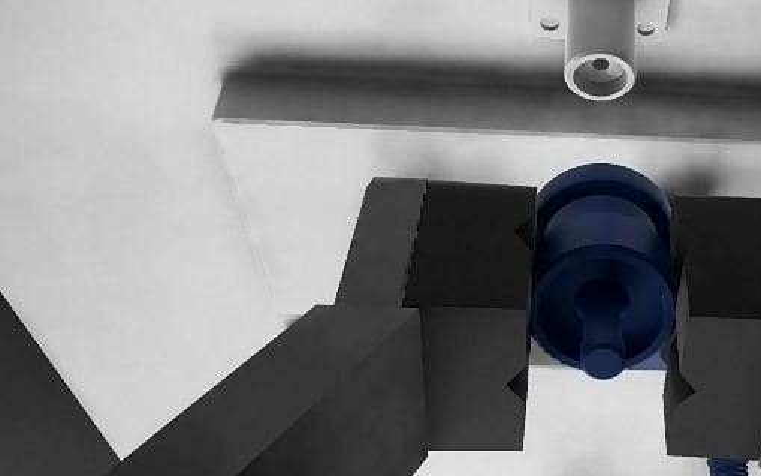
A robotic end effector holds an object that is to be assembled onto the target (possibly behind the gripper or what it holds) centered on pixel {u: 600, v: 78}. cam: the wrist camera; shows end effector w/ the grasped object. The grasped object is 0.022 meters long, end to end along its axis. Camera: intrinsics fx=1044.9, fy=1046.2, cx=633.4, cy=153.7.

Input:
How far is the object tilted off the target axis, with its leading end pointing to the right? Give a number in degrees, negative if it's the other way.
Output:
-1

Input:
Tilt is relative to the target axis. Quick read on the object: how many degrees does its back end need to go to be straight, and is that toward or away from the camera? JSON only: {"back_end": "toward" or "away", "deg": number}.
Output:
{"back_end": "away", "deg": 24}

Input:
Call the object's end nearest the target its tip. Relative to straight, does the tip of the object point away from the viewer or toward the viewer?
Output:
away

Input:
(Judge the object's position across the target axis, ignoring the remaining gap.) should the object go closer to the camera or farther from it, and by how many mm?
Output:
farther from the camera, 2.1 mm

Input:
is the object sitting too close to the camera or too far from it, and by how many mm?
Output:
too close to the camera, 2.1 mm

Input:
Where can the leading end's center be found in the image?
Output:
(600, 226)

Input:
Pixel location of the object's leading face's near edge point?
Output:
(600, 160)

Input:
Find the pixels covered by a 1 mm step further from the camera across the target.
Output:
6.1

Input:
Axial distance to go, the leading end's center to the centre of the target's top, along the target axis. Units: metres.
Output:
0.0224 m

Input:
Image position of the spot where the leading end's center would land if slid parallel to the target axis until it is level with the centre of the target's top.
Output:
(601, 65)

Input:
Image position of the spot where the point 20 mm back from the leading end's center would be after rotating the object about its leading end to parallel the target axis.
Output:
(598, 413)
